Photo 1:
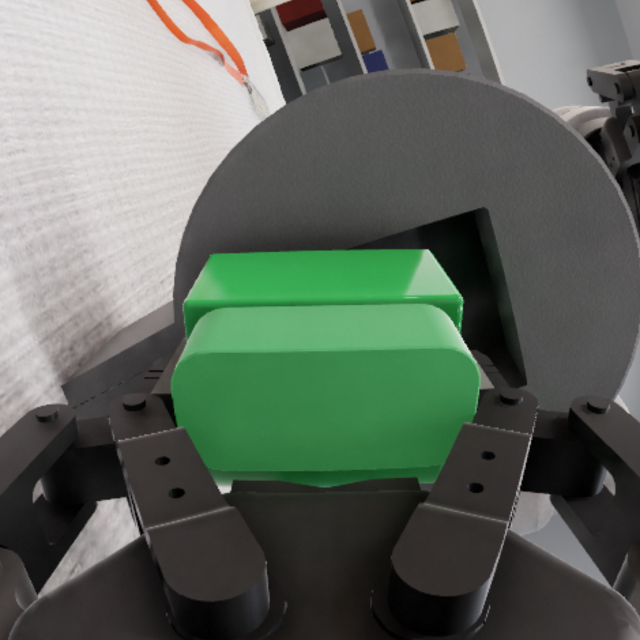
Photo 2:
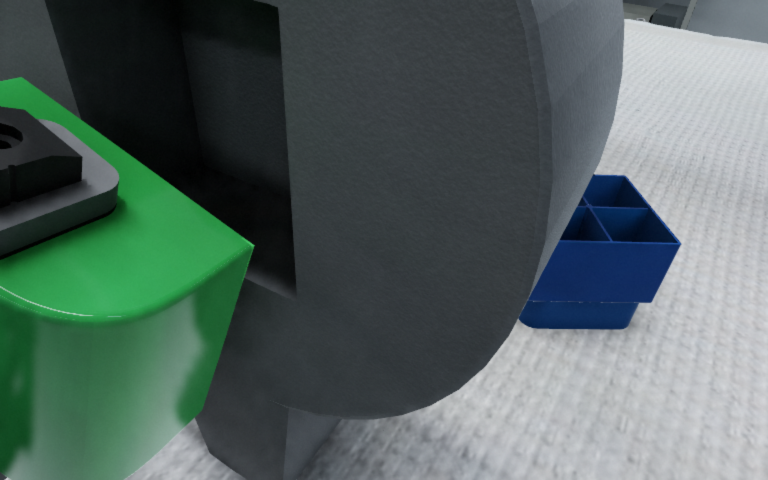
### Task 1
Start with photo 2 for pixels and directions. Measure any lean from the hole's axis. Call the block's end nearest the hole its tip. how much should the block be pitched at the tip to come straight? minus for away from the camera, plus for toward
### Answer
+6°
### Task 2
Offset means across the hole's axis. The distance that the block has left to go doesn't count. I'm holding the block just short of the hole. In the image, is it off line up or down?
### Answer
down
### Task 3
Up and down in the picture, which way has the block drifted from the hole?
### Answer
Down
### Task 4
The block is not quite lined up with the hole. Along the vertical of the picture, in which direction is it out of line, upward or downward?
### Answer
Downward
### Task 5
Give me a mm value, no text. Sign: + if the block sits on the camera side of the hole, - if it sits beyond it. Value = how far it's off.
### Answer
-23
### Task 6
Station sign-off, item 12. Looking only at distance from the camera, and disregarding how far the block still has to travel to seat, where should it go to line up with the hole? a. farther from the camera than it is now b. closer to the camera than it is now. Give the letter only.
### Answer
b
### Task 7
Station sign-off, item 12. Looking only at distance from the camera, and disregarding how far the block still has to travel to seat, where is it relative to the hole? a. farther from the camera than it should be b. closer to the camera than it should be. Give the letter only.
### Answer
a
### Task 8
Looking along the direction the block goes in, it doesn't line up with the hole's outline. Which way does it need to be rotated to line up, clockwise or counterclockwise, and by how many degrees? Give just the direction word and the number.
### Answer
counterclockwise 19
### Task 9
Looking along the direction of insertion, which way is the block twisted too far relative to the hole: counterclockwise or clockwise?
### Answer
clockwise
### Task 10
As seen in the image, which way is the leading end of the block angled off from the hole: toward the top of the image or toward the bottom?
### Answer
bottom
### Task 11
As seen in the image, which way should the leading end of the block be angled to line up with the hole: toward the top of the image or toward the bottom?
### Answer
top
